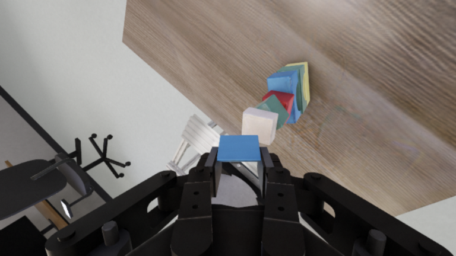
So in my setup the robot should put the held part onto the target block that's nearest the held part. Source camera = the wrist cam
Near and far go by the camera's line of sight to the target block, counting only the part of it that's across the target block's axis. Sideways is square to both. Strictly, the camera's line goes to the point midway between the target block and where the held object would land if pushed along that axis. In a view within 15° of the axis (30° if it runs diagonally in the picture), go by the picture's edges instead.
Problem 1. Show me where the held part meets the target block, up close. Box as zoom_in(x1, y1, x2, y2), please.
zoom_in(170, 80, 290, 200)
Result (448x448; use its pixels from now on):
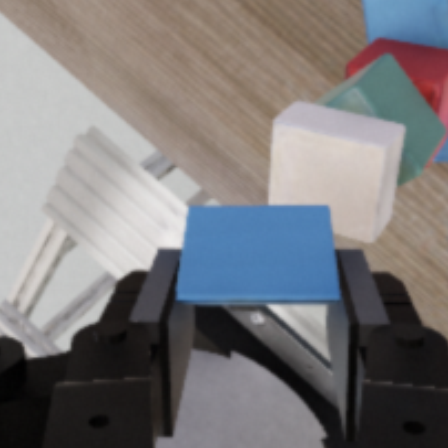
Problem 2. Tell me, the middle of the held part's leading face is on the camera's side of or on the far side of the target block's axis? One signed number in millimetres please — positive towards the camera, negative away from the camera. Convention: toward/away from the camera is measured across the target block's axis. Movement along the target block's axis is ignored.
0.3
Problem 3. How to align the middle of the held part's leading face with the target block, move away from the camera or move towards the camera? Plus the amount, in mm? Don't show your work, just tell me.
Away, 0.3 mm
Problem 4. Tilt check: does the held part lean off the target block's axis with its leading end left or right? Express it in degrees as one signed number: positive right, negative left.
-24
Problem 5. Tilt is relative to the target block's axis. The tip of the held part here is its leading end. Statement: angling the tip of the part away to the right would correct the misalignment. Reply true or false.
true
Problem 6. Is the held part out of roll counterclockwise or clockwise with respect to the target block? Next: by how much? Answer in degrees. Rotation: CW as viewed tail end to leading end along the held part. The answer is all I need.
Counterclockwise, 2°
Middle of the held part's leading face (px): (259, 254)
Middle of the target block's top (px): (322, 183)
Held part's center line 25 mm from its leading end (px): (258, 337)
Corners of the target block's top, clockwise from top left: (271, 119), (387, 147), (373, 246), (265, 214)
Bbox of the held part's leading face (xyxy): [188, 201, 330, 301]
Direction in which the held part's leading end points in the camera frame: [0.06, -0.56, 0.83]
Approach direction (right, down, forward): [0.49, -0.43, 0.76]
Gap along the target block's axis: 36.2 mm
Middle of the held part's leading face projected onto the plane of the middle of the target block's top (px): (322, 182)
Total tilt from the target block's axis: 26°
